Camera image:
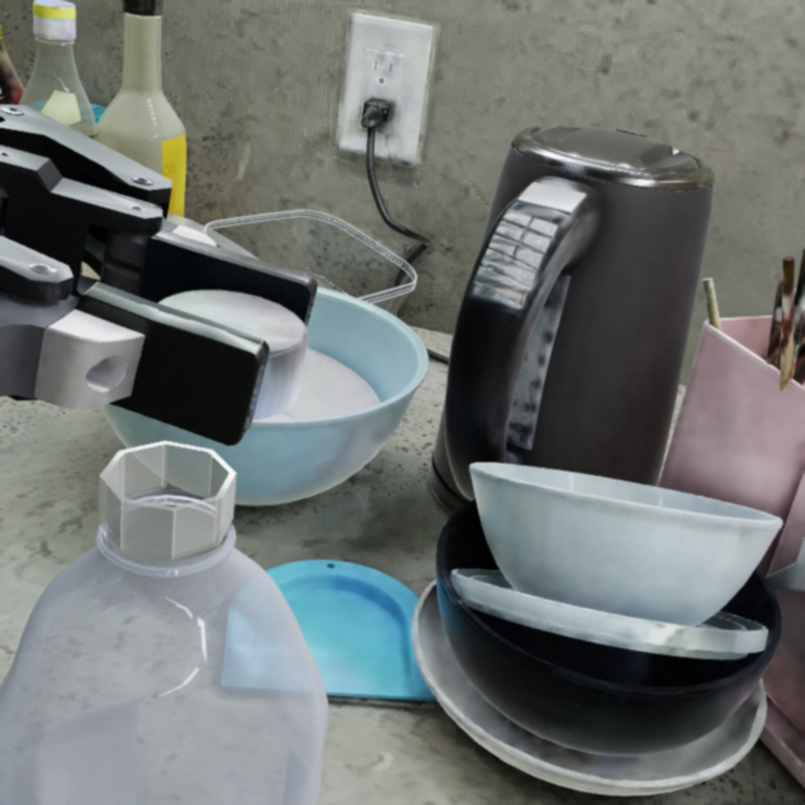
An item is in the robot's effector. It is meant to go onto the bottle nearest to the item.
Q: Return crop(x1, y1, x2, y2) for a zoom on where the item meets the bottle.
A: crop(0, 230, 390, 620)
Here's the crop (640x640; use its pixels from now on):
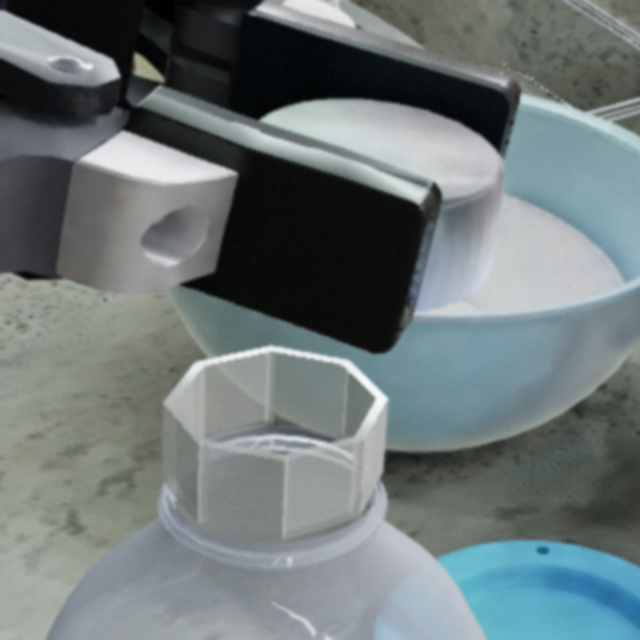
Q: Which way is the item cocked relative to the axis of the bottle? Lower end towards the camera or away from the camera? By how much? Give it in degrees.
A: away, 1°
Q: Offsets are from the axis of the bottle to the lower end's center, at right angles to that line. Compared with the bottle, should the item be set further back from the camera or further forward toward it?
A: Further forward
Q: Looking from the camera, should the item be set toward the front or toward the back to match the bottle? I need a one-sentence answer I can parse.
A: It should be set toward the front.
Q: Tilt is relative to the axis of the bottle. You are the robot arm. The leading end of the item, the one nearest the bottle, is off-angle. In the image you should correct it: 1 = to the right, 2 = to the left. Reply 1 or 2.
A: 1
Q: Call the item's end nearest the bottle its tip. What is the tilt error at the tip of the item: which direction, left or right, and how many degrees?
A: Left, 3°
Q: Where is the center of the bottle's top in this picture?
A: x=277, y=400
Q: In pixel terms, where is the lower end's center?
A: x=364, y=251
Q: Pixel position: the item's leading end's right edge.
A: x=491, y=263
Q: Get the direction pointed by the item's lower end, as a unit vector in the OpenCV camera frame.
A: [-0.18, 0.87, 0.46]
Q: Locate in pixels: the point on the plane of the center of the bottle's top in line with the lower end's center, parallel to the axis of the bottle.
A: x=357, y=362
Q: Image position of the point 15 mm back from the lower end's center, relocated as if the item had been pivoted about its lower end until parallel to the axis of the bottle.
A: x=370, y=147
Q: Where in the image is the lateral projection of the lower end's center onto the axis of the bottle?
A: x=282, y=284
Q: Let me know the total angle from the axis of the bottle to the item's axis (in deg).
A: 3°
